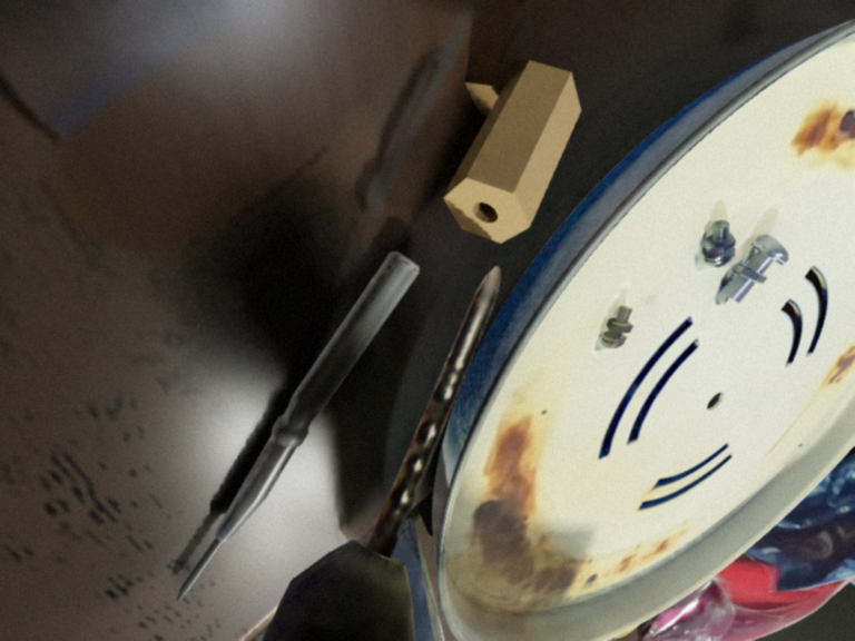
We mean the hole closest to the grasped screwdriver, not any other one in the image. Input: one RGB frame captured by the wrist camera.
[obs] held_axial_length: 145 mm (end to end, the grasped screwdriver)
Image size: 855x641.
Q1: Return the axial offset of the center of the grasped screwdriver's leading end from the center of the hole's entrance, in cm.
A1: 0.39
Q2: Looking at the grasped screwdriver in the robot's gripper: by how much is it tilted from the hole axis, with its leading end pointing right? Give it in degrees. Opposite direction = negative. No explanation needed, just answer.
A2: -1
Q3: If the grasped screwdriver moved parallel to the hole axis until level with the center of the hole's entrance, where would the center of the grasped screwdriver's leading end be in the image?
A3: x=504, y=252
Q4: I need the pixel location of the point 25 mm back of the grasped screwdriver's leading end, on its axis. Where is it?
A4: x=448, y=382
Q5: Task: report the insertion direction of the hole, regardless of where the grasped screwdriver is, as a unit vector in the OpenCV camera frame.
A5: [0.42, -0.83, 0.38]
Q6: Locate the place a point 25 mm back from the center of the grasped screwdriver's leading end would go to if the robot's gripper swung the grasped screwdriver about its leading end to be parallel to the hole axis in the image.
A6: x=446, y=381
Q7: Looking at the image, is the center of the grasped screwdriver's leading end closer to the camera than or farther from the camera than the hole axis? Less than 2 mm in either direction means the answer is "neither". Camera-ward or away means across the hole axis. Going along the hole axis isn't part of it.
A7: Farther
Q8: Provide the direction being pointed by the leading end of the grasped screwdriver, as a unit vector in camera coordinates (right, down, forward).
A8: [0.40, -0.84, 0.37]
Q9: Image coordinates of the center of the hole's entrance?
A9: x=484, y=212
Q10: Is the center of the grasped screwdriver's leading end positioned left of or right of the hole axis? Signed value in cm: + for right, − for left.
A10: 0.66
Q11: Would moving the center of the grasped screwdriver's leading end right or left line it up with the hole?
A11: Left
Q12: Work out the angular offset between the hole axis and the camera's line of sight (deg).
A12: 53
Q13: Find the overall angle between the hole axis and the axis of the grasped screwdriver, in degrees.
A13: 1
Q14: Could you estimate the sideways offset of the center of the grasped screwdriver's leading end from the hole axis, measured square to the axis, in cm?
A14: 1.10
